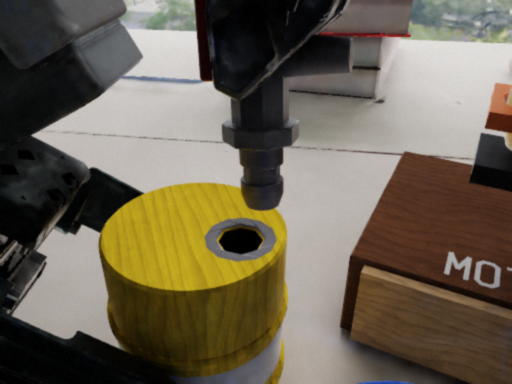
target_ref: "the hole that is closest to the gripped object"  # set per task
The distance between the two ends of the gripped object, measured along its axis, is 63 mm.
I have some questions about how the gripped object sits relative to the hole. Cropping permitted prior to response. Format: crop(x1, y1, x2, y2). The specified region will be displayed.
crop(110, 100, 380, 370)
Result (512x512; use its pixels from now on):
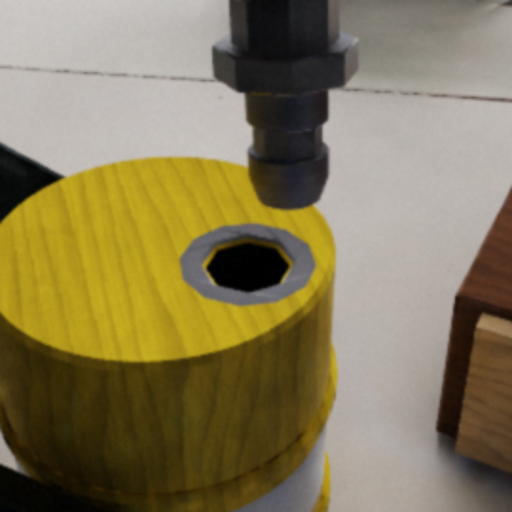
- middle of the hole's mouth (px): [248, 262]
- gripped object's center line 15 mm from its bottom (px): [286, 102]
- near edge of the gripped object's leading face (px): [289, 212]
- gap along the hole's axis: 17 mm
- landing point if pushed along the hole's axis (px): [287, 285]

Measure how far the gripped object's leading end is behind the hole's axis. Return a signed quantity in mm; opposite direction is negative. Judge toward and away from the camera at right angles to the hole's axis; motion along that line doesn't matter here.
-6

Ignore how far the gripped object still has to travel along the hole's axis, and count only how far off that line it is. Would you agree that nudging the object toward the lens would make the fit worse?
Yes

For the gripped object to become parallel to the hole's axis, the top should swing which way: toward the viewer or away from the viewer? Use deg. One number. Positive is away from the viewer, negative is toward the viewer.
-9

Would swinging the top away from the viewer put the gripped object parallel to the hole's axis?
no
